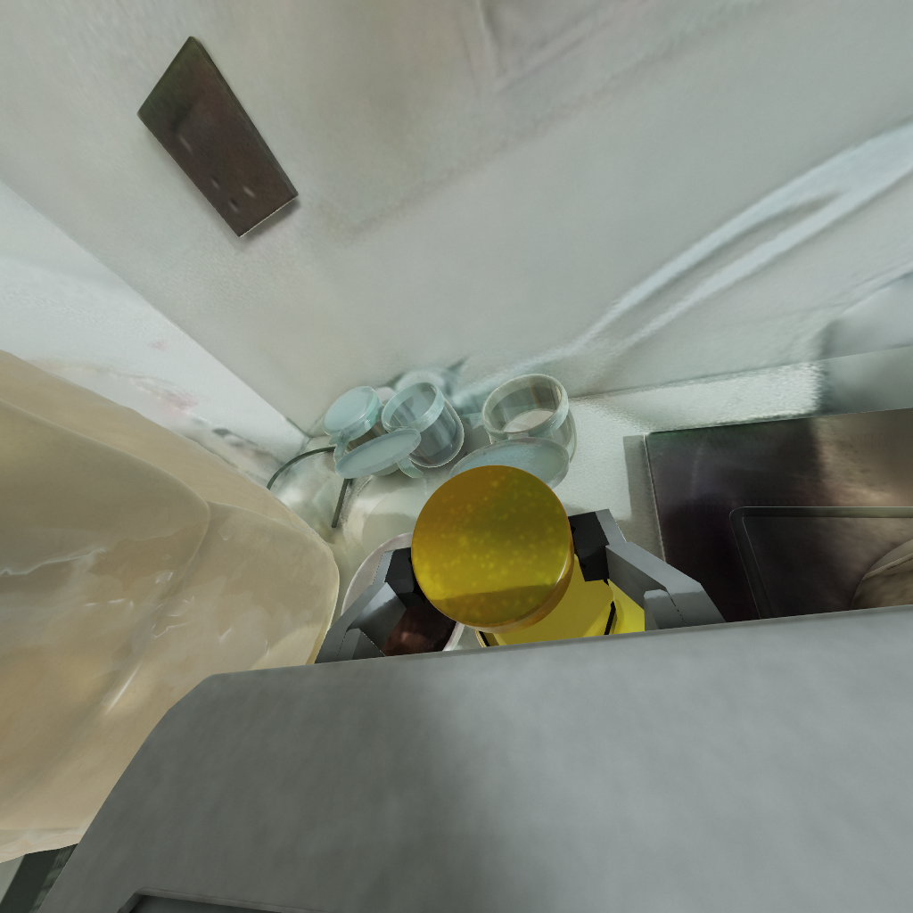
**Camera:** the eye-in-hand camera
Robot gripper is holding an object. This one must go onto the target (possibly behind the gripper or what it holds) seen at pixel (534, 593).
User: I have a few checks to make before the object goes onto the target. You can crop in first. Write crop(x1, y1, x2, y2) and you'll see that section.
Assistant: crop(390, 330, 730, 670)
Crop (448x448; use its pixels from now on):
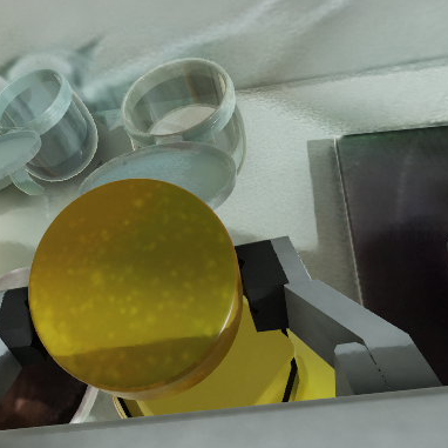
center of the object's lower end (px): x=140, y=289
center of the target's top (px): x=191, y=347
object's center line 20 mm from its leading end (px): x=123, y=268
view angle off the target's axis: 18°
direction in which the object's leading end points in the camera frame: [0.34, 0.54, 0.77]
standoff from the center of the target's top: 8 mm
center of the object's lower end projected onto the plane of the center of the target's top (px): x=147, y=297
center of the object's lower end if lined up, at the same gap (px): x=185, y=340
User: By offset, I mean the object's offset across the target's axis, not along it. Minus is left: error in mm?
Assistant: -12 mm
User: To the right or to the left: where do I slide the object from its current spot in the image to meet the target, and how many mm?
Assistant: To the right, 12 mm
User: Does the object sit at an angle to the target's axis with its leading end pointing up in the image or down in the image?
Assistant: up
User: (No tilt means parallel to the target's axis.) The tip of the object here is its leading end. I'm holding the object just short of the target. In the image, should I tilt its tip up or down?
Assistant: Down
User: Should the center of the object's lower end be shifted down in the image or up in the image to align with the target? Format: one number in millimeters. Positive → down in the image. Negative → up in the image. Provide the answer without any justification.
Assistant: 17
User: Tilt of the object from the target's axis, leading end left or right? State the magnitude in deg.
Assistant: left, 4°
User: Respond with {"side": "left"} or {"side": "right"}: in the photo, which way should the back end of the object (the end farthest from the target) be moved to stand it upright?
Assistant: {"side": "left"}
